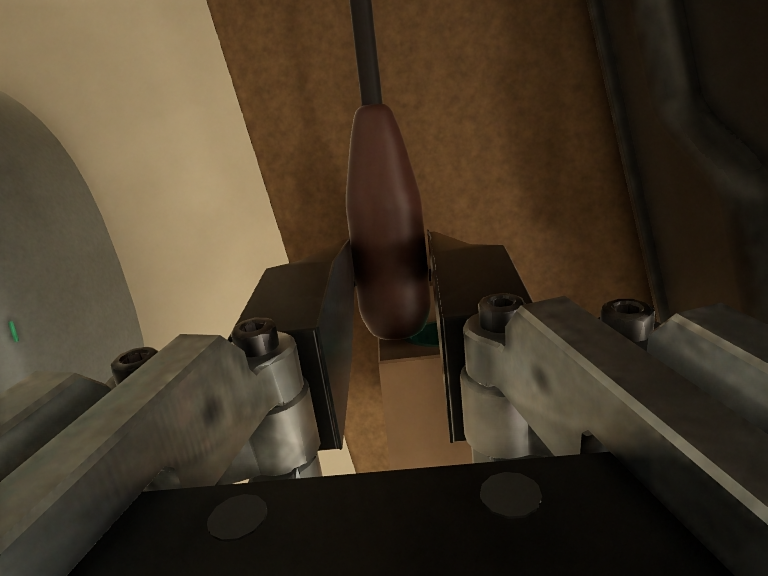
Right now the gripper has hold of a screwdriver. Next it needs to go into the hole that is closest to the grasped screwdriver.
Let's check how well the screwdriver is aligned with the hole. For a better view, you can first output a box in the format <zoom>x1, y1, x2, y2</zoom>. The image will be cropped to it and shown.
<zoom>260, 50, 610, 400</zoom>
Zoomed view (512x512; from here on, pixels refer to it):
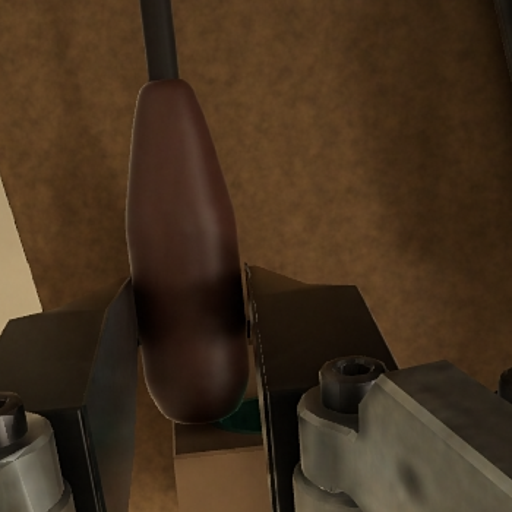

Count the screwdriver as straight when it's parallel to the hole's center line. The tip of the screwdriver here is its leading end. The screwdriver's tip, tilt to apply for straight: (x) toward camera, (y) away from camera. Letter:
x

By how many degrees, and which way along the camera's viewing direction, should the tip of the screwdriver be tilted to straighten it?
4° toward the camera

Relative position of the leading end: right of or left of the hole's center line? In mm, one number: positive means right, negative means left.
-13
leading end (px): [202, 414]
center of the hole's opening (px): [286, 411]
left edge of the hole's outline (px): [217, 417]
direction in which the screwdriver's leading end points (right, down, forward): [0.11, 0.97, 0.24]
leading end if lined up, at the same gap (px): [286, 408]
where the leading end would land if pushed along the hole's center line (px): [202, 417]
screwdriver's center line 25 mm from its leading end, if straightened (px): [185, 260]
